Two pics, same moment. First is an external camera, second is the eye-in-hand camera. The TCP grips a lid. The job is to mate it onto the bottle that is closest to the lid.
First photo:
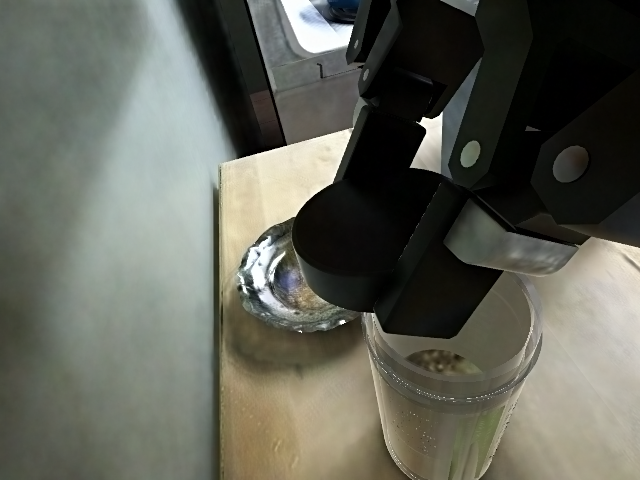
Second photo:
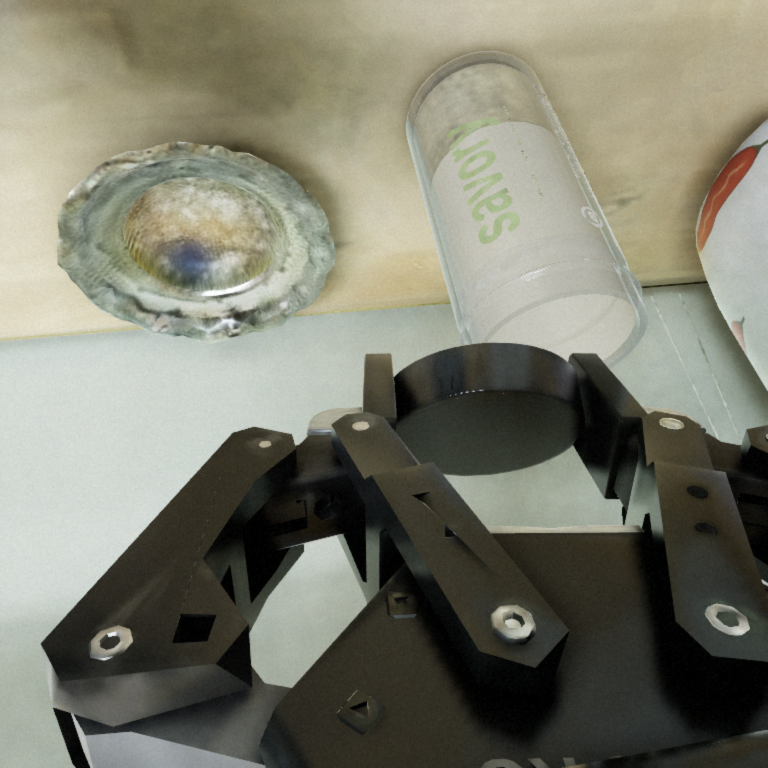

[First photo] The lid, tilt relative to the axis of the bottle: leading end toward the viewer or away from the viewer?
toward
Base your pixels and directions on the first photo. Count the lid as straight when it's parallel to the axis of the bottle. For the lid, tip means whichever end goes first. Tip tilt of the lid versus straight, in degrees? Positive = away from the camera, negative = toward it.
-6°
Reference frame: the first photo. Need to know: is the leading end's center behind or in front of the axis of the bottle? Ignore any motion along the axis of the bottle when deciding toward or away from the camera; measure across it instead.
behind
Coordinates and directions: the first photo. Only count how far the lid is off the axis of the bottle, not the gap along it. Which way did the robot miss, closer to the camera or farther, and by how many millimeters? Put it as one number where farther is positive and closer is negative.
+15 mm
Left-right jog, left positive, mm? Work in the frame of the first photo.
-17 mm
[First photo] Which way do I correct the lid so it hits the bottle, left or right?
right
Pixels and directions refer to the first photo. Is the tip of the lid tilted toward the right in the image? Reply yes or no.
yes
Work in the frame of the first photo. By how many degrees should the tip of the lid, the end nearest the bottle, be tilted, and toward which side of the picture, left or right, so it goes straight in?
4° to the left
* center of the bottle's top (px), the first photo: (447, 300)
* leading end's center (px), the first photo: (383, 247)
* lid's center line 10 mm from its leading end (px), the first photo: (378, 220)
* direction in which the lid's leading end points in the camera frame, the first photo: [0.24, 0.76, 0.60]
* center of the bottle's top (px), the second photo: (558, 347)
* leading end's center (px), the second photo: (479, 395)
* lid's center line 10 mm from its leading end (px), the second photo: (483, 429)
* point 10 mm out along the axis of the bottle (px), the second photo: (570, 380)
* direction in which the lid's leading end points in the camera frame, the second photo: [-0.03, -0.86, 0.51]
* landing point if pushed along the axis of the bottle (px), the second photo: (474, 379)
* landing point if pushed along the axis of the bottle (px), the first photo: (384, 258)
